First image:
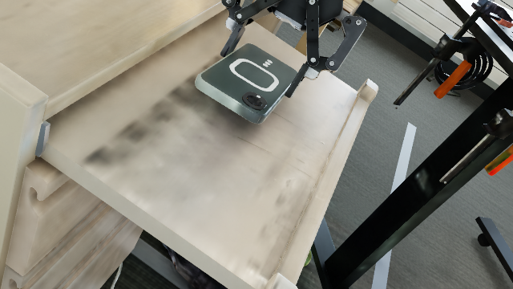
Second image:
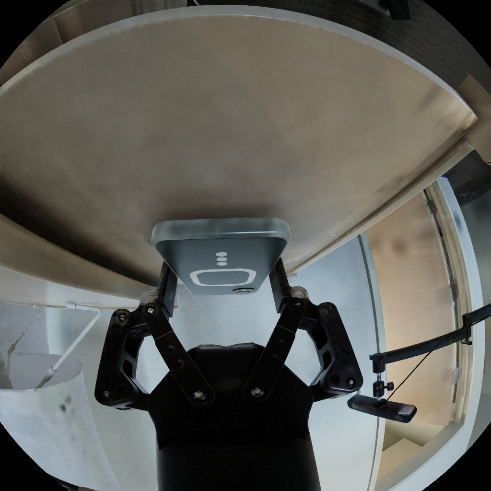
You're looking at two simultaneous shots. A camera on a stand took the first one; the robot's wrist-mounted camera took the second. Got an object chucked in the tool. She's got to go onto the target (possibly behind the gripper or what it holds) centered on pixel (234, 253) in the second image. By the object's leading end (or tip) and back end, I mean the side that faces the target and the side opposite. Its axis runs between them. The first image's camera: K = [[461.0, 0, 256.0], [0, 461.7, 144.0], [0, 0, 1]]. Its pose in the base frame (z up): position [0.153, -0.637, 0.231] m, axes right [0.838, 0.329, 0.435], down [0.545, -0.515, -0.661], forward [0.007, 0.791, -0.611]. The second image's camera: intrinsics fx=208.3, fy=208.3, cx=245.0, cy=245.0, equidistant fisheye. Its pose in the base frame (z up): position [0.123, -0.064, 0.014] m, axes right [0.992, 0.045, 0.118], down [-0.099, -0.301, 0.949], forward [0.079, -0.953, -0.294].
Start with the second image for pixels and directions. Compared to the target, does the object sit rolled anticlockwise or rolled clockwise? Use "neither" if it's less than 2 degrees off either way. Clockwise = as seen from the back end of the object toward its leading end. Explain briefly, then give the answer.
Across its leading end, its midline runs from [178, 266] to [267, 263]
Matched to the target, that would run from [178, 266] to [267, 263]
So it's rolled about 0°
Answer: neither
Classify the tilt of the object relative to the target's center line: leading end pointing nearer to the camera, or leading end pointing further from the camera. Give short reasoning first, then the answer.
If it were straight, the object would be seen about 78° from end-on
It's seen about 71° from end-on
Its back end leans 78 - 71 = 7° nearer to the camera, so its leading end points further from the camera
Answer: further
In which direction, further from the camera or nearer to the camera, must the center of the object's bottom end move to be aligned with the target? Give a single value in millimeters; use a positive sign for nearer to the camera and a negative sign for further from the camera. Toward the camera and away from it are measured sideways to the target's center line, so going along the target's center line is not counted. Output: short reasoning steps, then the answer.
The second image: leading end at [222, 265], target at [234, 253]
The first image: leading end at [250, 82], target at [246, 108]
Let g be the gap along the axis, d the offset away from the second image's camera, and s the offset to the right in the second image
s ≈ -11.2 mm
In the second image it looks 8.8 mm out along the axis: 0.96 g + 0.26 d + 0.01 s = 8.8
In the first image it looks 25.0 mm out along the axis: 0.82 g - 0.57 d - 0.04 s = 25.0
Solving: g = 15.1 mm, d = -21.4 mm
Answer: -21.4
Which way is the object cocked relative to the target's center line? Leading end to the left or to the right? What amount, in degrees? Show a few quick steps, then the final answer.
Leading end at [222, 265]
10 mm back along its center line: [223, 277]
If it were straight, that would be at [224, 277]
The difference has a component of 0.7 px to the left
At about 1.26 px/mm, that's 0.7 / 1.26 = 0.6 mm
Its back end leans asin(0.6 / 10) = 3° that way, so its leading end points to the right
Answer: right, 3 degrees
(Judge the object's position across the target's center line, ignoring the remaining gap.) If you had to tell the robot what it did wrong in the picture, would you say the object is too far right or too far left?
I'd say it's too far left.
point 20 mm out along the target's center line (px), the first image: [254, 94]
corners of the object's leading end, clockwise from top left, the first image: [190, 85], [244, 48], [297, 80], [258, 127]
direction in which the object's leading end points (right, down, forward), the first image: [-0.42, 0.74, 0.52]
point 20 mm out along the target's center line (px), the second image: [237, 274]
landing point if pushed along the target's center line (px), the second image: [221, 247]
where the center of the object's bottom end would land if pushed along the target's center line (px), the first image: [244, 93]
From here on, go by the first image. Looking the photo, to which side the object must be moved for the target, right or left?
Right
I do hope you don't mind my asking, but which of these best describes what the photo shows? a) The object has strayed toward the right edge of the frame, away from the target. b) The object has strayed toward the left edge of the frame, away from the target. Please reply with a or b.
b
